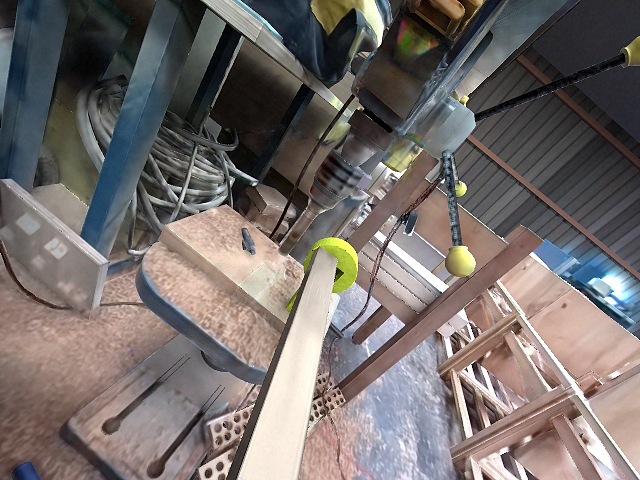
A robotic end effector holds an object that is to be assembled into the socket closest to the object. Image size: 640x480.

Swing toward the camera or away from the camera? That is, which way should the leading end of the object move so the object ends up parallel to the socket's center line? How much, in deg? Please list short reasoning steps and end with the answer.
Leading end at [325, 257]
50 mm back along its center line: [319, 277]
If it were straight, that would be at [318, 277]
The difference has a component of 0.3 px away from the camera
At about 0.84 px/mm, that's 0.3 / 0.84 = 0.4 mm
Its back end leans asin(0.4 / 50) = 0° that way
Answer: 0°
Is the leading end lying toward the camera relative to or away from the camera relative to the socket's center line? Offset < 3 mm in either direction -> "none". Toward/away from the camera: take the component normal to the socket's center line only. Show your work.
Leading end at [325, 257], socket at [330, 270]
Gap along the axis ≈ 0.3 mm
Pushed straight in, it lands at [325, 256]
Its miss has a component of 11.4 px toward the camera
Scale that way ≈ 0.74 px/mm
Offset = 11.4 / 0.74 = 15.4 mm
Answer: Toward
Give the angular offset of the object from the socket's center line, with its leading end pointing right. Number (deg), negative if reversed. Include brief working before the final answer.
Leading end at [325, 257]
50 mm back along its center line: [319, 277]
If it were straight, that would be at [318, 277]
The difference has a component of 0.8 px right
At about 0.97 px/mm, that's 0.8 / 0.97 = 0.8 mm
Its back end leans asin(0.8 / 50) = 1° that way, so its leading end points left
Answer: -1
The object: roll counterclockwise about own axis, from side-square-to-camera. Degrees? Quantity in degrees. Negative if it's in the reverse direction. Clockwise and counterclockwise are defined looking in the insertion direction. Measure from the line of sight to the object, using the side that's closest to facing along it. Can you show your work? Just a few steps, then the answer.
Across its leading end, its midline runs from [315, 250] to [334, 263]
Square to the camera, that would run from [314, 253] to [336, 260]
So it's rolled about 22° clockwise
Answer: -22
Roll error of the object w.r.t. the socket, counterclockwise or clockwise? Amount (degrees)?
Counterclockwise, 3°
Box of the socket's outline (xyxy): [315, 257, 344, 282]
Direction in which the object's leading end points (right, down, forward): [0.14, -0.37, 0.92]
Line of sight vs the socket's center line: 28°
